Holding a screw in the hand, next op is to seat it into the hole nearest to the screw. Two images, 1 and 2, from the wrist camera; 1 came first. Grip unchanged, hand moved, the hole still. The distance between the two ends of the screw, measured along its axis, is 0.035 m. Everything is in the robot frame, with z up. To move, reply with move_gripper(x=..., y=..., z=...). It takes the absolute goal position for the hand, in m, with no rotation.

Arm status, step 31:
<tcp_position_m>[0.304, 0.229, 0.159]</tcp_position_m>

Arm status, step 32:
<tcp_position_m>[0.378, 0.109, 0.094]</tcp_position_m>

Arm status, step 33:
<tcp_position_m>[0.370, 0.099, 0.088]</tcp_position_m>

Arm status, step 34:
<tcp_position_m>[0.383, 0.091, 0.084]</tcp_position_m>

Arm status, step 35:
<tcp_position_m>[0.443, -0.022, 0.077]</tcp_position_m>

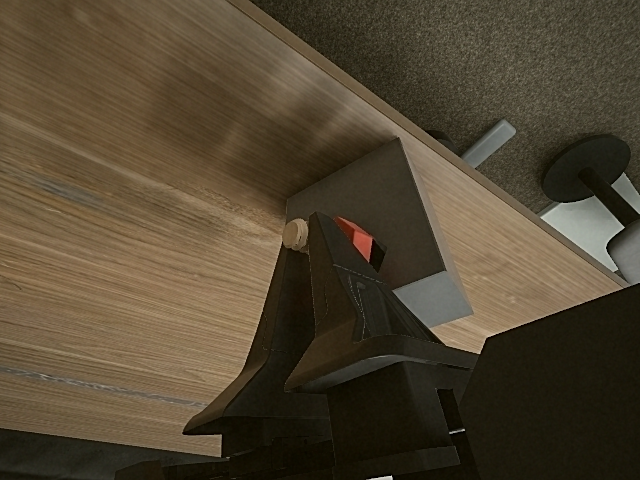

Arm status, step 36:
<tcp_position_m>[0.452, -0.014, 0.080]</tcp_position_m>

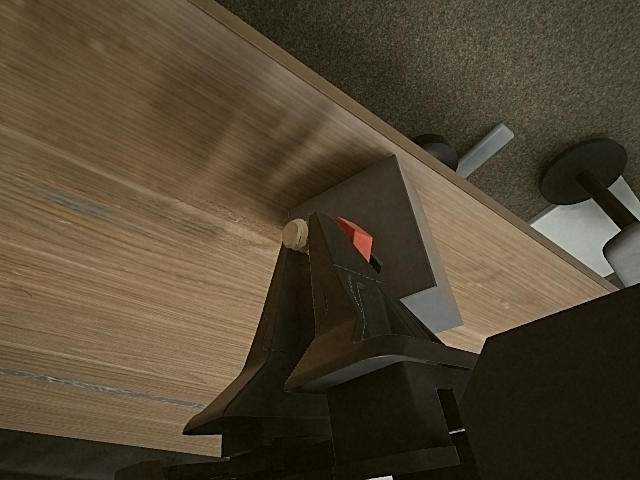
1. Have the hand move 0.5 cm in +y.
move_gripper(x=0.452, y=-0.009, z=0.080)
